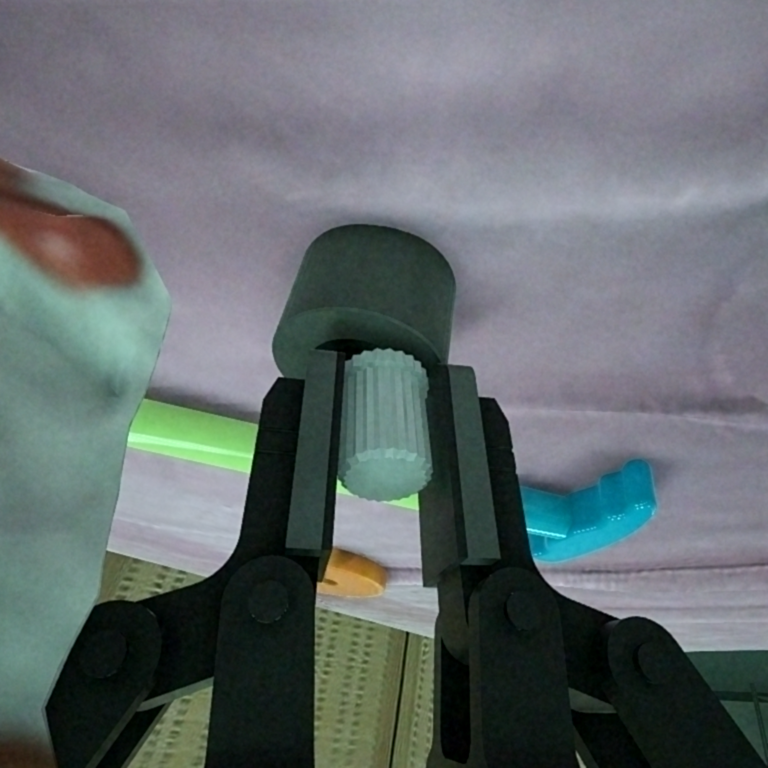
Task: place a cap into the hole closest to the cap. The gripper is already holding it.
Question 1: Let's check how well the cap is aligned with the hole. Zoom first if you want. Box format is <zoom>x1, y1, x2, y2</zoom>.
<zoom>260, 280, 540, 560</zoom>
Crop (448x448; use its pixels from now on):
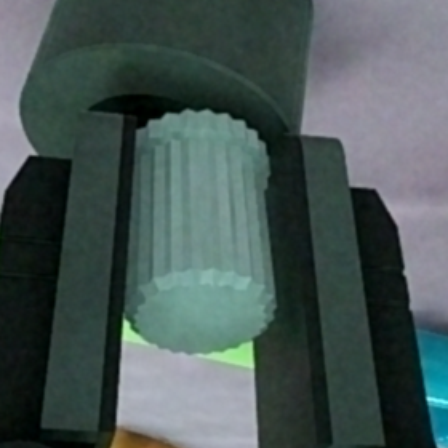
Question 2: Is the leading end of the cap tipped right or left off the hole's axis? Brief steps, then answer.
Leading end at (194, 162)
20 mm back along its center line: (199, 294)
If it were straight, that would be at (165, 306)
The difference has a component of 29.1 px right
At about 8.95 px/mm, that's 29.1 / 8.95 = 3.3 mm
Its rear end leans asin(3.3 / 20) = 9° that way, so its leading end points left
Answer: left
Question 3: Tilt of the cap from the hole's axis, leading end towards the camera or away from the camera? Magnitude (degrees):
away, 10°
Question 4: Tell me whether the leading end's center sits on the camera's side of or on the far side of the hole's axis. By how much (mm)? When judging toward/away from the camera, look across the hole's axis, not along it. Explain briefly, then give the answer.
Leading end at (194, 162), hole at (156, 145)
Gap along the axis ≈ 5.5 mm
Pushed straight in, it lands at (201, 128)
Its miss has a component of 26.2 px towards the camera
Scale that way ≈ 4.35 px/mm
Offset = 26.2 / 4.35 = 6.0 mm
Answer: camera's side, 6.0 mm
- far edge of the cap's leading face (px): (185, 209)
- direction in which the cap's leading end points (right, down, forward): [-0.03, -0.73, 0.68]
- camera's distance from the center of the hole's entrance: 10.9 cm
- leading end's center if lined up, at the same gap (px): (148, 178)
